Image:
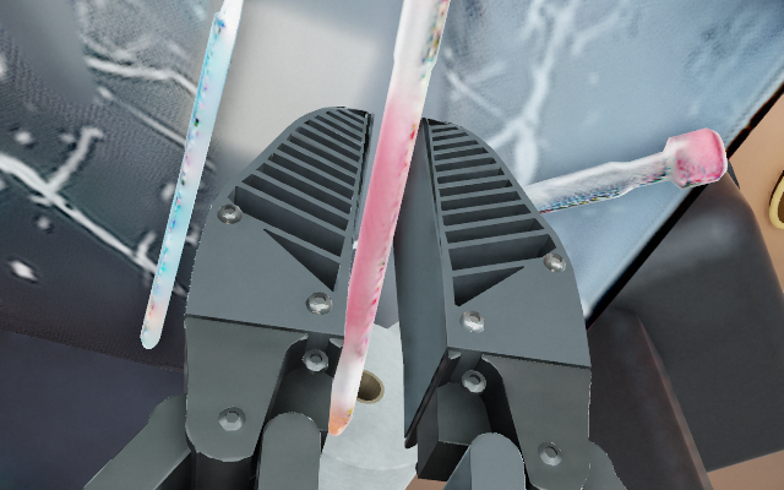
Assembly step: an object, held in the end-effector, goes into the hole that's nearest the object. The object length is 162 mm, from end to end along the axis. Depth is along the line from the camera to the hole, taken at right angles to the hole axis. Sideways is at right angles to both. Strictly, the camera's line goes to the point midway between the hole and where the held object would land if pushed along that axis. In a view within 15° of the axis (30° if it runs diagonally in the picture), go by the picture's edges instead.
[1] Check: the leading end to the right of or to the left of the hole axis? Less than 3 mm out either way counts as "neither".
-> neither
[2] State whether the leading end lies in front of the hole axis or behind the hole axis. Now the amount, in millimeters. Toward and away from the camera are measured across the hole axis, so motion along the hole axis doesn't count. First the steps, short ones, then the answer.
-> Leading end at (334, 429), hole at (364, 386)
Gap along the axis ≈ 4.8 mm
Pushed straight in, it lands at (328, 440)
Its miss has a component of 64.8 px toward the viewer
Scale that way ≈ 2.87 px/mm
Offset = 64.8 / 2.87 = 22.6 mm
=> 22.6 mm in front
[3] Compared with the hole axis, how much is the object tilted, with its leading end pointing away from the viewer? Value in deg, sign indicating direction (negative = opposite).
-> -6
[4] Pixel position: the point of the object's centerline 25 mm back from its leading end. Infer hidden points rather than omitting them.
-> (350, 354)
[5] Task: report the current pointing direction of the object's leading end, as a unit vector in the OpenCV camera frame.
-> [-0.19, 0.85, 0.49]
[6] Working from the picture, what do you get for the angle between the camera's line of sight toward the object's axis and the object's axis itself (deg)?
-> 45
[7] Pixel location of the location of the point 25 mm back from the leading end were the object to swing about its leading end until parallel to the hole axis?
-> (367, 370)
